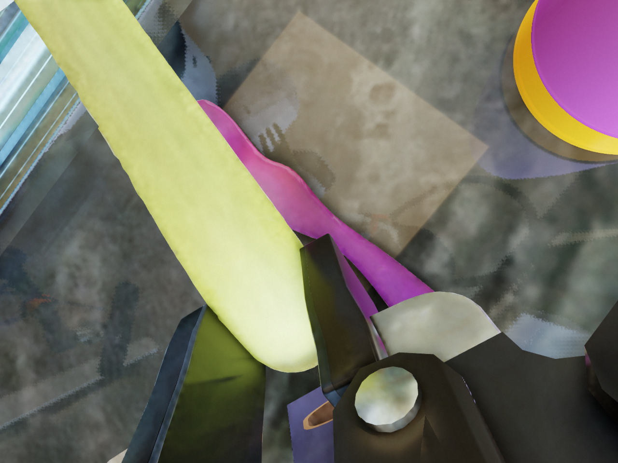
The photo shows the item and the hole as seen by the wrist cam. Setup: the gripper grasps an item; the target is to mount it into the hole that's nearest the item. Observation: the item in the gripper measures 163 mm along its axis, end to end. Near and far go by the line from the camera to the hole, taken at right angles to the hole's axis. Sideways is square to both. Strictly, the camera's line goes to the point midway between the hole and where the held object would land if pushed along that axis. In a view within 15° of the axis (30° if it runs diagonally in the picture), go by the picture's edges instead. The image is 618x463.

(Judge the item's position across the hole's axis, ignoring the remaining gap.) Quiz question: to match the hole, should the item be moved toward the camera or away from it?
Away from it
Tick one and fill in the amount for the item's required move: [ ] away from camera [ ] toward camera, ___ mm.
Away from camera, 3.5 mm
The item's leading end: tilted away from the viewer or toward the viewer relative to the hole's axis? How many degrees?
toward, 1°
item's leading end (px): (318, 362)
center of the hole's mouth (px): (348, 400)
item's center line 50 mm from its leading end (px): (182, 174)
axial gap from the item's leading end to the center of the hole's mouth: 18.3 mm
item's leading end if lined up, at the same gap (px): (314, 352)
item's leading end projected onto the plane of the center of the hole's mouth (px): (353, 410)
